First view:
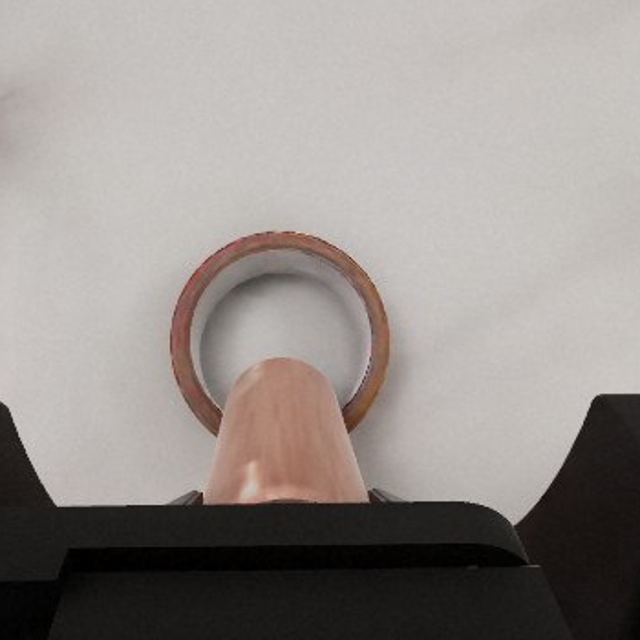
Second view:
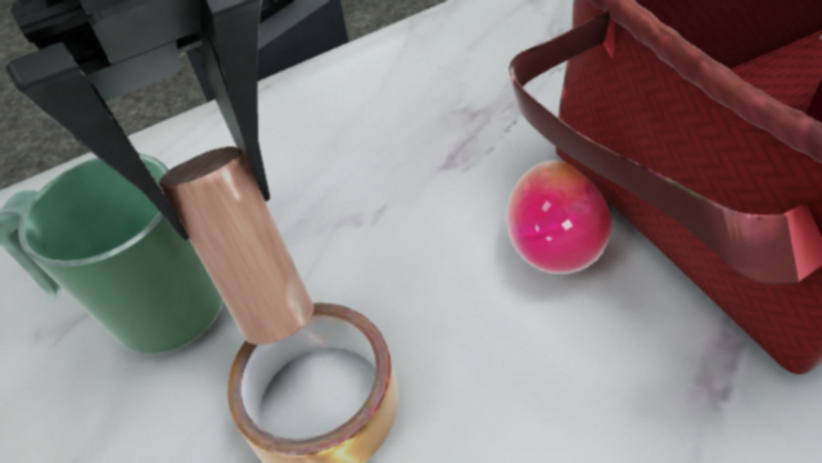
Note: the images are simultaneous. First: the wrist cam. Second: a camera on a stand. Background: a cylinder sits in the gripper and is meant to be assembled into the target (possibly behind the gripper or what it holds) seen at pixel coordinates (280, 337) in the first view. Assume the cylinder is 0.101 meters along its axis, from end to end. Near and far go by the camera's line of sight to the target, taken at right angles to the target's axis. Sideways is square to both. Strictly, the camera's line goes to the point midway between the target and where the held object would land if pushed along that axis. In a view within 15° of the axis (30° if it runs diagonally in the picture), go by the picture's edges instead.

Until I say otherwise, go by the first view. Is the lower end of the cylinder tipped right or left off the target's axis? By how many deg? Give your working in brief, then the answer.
Lower end at [281, 413]
50 mm back along its center line: [283, 477]
If it were straight, that would be at [284, 408]
The difference has a component of 1.9 px left
At about 3.4 px/mm, that's 1.9 / 3.4 = 0.6 mm
Its top leans asin(0.6 / 50) = 1° that way, so its lower end points right
So: Right, 1°
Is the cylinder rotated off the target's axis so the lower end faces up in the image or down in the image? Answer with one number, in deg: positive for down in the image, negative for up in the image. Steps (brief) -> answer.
Lower end at [281, 413]
50 mm back along its center line: [283, 477]
If it were straight, that would be at [284, 408]
The difference has a component of 69.1 px down in the image
At about 3.68 px/mm, that's 69.1 / 3.68 = 18.8 mm
Its top leans asin(18.8 / 50) = 22° that way, so its lower end points up in the image
So: -22
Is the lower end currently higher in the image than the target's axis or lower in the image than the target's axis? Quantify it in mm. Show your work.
Lower end at [281, 413], target at [280, 337]
Gap along the axis ≈ 15.6 mm
Pushed straight in, it lands at [281, 414]
Its miss has a component of 77.1 px down in the image
Scale that way ≈ 2.51 px/mm
Offset = 77.1 / 2.51 = 30.7 mm
So: Lower, 30.7 mm
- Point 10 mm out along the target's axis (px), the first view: [280, 333]
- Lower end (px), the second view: [279, 320]
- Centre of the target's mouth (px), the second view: [308, 372]
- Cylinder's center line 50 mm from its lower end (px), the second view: [243, 248]
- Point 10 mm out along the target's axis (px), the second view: [304, 363]
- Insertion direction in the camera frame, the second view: [0.10, 0.66, 0.75]
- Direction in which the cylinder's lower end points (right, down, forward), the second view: [0.28, 0.84, 0.46]
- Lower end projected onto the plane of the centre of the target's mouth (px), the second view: [286, 334]
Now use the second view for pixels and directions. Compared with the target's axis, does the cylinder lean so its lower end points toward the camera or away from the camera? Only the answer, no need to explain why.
Toward
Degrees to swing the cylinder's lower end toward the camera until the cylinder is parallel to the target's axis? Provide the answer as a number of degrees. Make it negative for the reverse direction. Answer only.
-22
